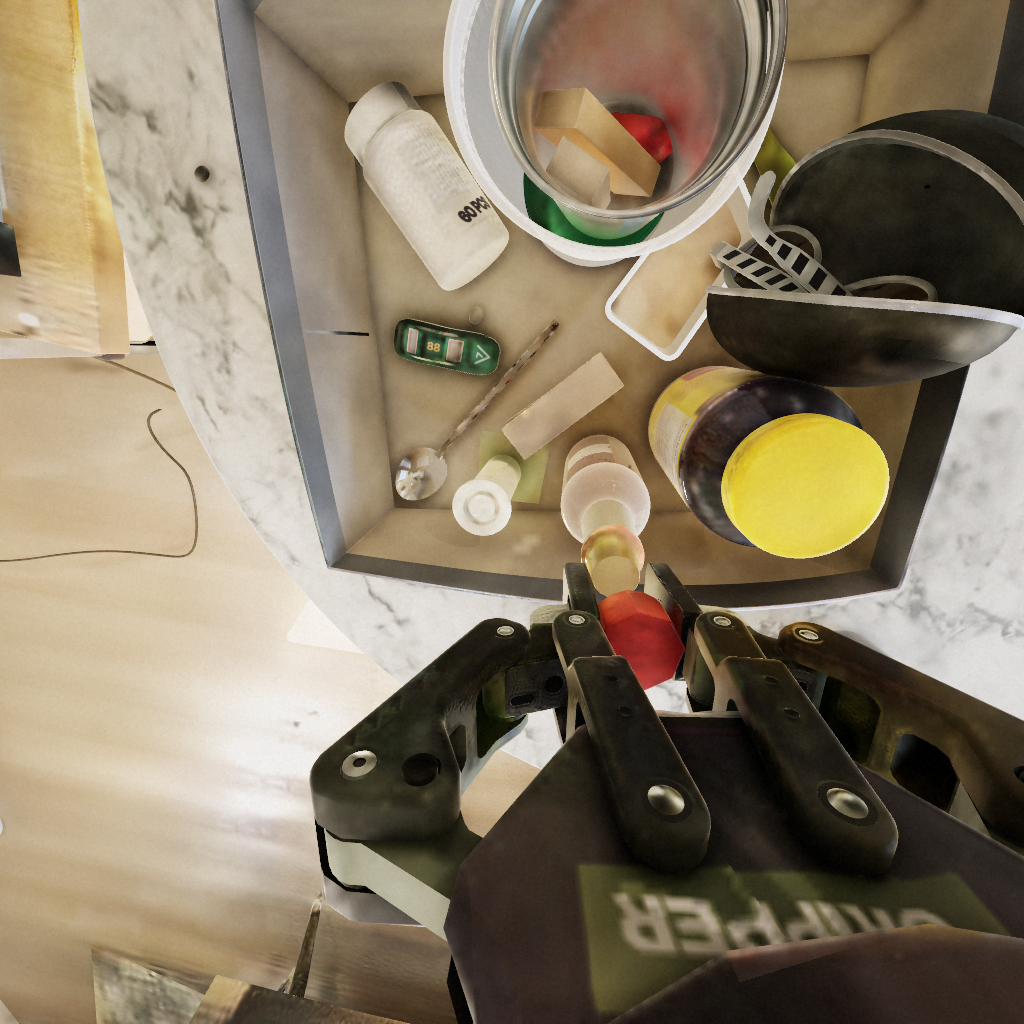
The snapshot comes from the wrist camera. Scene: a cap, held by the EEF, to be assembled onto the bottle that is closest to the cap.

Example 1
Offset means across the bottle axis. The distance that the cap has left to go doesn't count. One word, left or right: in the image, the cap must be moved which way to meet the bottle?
left
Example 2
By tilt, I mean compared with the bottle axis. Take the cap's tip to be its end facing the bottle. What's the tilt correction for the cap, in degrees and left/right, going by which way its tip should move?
8° right
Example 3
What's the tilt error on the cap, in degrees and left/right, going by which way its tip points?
8° left
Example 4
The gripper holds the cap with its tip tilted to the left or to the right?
The tip is tilted to the left.
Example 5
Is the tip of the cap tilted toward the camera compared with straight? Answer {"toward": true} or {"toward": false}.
{"toward": false}
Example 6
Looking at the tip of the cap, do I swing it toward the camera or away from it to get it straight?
Toward
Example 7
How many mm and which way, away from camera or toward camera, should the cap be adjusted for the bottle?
4.5 mm away from the camera.
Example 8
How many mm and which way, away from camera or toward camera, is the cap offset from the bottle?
4.5 mm toward the camera.
